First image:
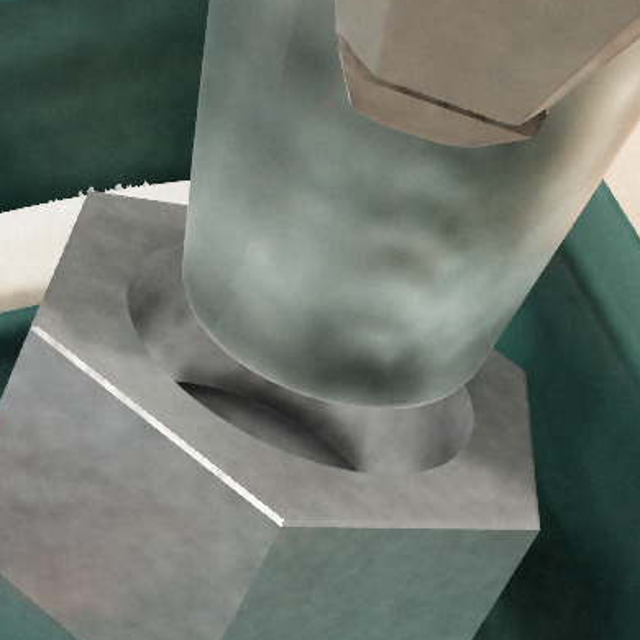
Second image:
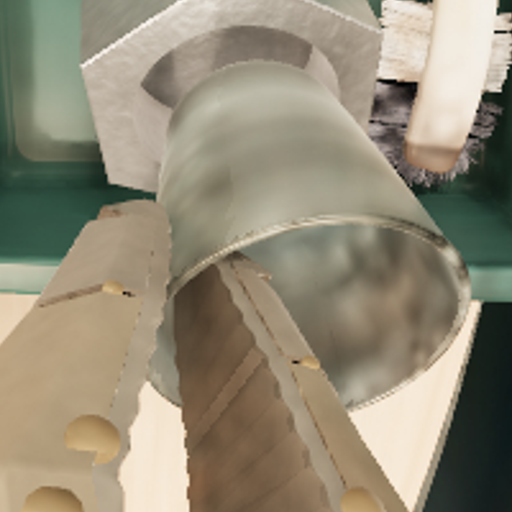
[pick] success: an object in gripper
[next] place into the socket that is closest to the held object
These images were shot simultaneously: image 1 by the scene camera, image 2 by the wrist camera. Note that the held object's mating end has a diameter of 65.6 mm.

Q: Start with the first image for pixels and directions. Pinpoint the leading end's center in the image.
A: x=332, y=315

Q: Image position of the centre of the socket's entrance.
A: x=305, y=350

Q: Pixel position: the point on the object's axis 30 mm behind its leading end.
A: x=383, y=173

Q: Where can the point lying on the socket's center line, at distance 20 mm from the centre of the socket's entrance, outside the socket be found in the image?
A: x=352, y=258

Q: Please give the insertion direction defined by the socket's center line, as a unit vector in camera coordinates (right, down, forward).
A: [-0.43, 0.78, 0.45]

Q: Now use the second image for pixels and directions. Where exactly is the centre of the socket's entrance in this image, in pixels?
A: x=238, y=111

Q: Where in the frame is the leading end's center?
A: x=253, y=133

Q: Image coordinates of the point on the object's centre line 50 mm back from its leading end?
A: x=285, y=247

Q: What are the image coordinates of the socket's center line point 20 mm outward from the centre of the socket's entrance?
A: x=249, y=157

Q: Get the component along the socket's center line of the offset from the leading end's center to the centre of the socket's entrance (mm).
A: 5.3 mm

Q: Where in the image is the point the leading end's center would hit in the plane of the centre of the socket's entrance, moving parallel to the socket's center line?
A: x=250, y=121

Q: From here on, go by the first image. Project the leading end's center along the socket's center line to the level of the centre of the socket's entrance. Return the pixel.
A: x=320, y=339

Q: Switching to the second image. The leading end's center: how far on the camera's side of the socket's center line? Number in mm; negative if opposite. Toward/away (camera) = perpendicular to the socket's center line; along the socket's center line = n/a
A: -5.6

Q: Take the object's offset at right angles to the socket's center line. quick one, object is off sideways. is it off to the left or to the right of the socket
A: to the right

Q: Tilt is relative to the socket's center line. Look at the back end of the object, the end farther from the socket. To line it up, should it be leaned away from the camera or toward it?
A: Away

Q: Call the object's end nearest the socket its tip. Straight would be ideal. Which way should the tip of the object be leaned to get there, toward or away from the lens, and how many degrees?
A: Toward the lens, 8°

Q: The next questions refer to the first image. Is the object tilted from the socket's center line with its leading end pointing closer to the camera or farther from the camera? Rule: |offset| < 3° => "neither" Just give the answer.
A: farther

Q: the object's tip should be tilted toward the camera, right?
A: yes
